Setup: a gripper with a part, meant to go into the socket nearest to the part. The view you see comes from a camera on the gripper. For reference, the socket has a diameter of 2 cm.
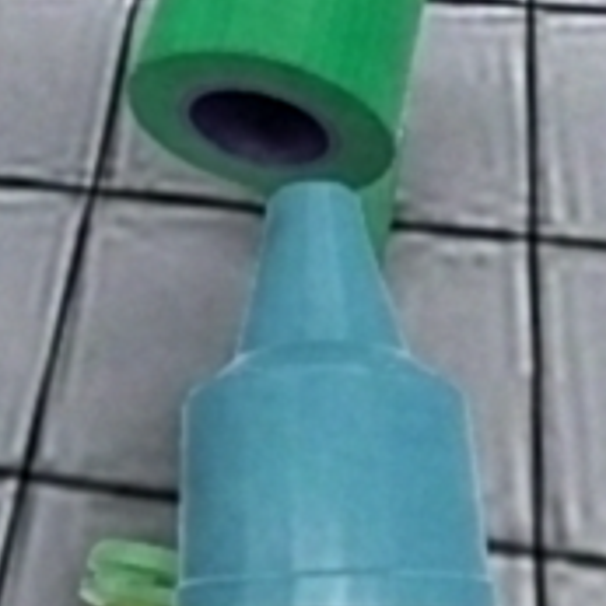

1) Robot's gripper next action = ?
Swing the part's rear end 15 degrees left and 4 degrees towards the camera, pivoting on its leading end. Move the part 9.1 mm left and 5.4 mm away from the camera. Then push it straight in.
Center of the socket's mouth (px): (258, 128)
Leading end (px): (312, 194)
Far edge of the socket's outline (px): (252, 160)
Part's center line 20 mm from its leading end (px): (321, 355)
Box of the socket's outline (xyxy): [189, 89, 329, 165]
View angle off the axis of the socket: 62 degrees
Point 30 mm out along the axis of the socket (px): (202, 340)
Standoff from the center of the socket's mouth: 10.0 mm
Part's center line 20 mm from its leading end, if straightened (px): (279, 346)
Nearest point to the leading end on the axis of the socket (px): (241, 193)
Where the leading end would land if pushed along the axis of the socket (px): (327, 127)
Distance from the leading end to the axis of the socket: 10.6 mm
